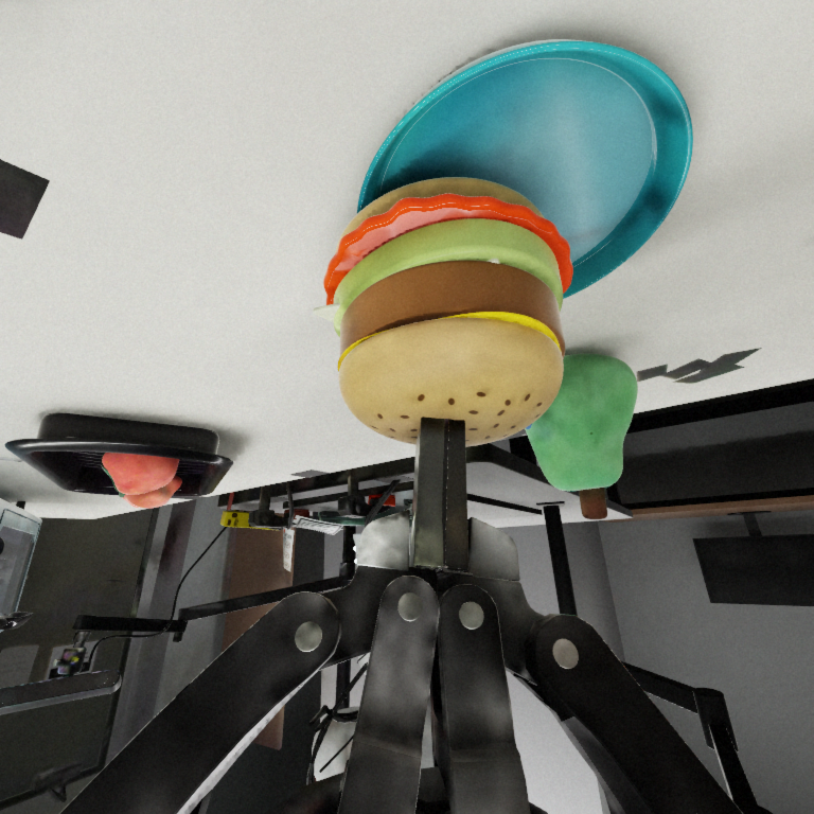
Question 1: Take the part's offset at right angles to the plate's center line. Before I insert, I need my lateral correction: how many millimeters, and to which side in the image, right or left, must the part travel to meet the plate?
24.4 mm, right
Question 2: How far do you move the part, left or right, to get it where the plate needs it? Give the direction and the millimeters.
24.4 mm right
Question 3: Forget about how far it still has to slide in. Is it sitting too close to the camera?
No
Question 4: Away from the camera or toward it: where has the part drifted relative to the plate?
Away from it
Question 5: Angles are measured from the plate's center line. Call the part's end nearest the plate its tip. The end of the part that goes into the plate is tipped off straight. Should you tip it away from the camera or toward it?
away
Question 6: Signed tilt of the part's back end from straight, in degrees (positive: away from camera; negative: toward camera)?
+3°
